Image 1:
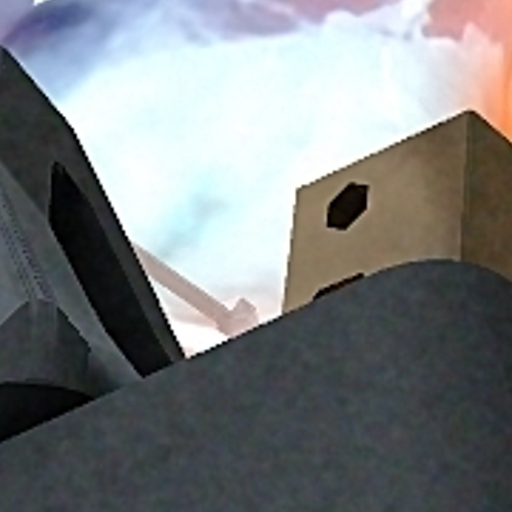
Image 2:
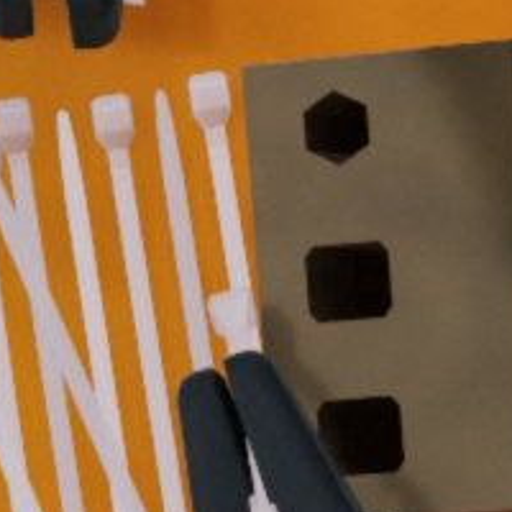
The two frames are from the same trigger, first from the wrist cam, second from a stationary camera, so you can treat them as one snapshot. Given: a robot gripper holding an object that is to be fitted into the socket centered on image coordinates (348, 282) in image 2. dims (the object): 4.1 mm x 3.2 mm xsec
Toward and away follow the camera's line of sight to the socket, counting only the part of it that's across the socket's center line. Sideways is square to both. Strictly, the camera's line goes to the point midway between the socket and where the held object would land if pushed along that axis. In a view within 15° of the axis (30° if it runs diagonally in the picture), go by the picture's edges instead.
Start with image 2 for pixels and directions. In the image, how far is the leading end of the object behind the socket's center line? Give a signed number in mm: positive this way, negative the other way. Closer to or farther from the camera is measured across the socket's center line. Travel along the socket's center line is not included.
+9.6
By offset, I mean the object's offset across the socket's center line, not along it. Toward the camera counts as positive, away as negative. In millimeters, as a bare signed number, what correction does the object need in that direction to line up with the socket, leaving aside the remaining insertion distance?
9.6
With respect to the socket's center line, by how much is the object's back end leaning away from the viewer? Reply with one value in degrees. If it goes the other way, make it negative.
-20
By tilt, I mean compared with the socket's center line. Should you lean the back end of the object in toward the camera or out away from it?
away
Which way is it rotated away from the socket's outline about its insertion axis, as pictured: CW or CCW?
CCW
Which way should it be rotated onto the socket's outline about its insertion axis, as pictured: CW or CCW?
CW
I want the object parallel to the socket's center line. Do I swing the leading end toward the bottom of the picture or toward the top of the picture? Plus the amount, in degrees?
down, 14 degrees
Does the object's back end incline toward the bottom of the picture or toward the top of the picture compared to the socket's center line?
down
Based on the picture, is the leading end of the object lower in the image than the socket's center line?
yes
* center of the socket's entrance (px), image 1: [337, 306]
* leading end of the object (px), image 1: [243, 323]
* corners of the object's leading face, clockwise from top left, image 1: [224, 317], [256, 305], [262, 329], [230, 341]
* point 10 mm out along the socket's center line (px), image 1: [279, 263]
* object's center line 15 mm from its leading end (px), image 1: [186, 283]
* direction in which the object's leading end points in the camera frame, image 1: [0.48, 0.31, 0.82]
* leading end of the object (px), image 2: [231, 305]
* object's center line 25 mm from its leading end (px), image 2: [241, 373]
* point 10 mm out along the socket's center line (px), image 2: [316, 280]
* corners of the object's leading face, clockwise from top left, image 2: [205, 295], [248, 282], [258, 314], [215, 327]
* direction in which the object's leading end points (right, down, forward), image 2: [0.02, -0.24, 0.97]
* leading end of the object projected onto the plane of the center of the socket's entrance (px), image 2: [247, 305]
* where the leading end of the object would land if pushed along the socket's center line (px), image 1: [270, 342]
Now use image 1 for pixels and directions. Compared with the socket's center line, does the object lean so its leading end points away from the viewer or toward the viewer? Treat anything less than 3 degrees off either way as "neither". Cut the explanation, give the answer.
away
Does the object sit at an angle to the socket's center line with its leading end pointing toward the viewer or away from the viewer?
away
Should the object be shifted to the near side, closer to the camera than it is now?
Yes
